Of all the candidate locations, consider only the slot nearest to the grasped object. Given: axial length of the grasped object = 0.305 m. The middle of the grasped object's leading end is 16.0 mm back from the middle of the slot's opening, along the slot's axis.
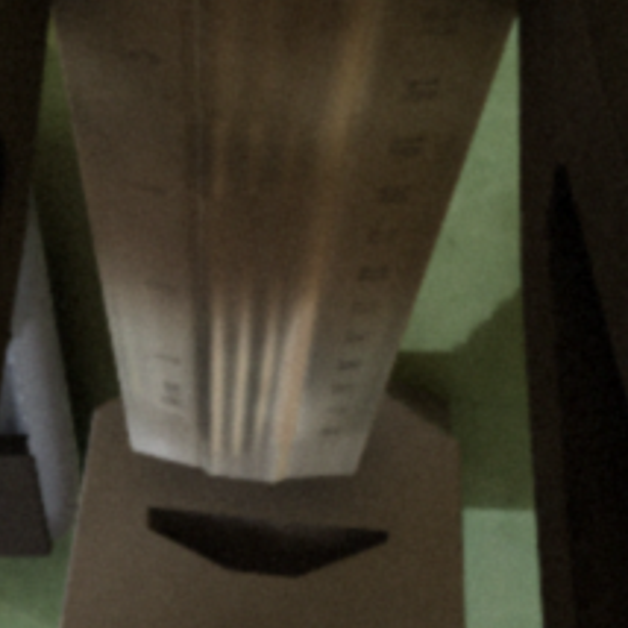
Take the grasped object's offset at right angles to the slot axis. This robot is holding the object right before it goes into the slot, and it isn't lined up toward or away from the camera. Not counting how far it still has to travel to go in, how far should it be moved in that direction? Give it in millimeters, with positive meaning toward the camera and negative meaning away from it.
+6 mm
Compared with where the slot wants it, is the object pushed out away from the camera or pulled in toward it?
Pushed out
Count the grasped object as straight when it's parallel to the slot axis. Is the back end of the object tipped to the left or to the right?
right
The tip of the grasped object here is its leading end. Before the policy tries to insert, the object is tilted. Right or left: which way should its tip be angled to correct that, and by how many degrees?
Right, 4 degrees
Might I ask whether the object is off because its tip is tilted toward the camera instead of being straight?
No
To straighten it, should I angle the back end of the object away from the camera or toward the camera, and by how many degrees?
Away from the camera, 8 degrees
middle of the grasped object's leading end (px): (242, 466)
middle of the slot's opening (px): (264, 546)
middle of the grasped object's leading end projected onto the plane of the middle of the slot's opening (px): (251, 505)
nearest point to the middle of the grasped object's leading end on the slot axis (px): (255, 508)
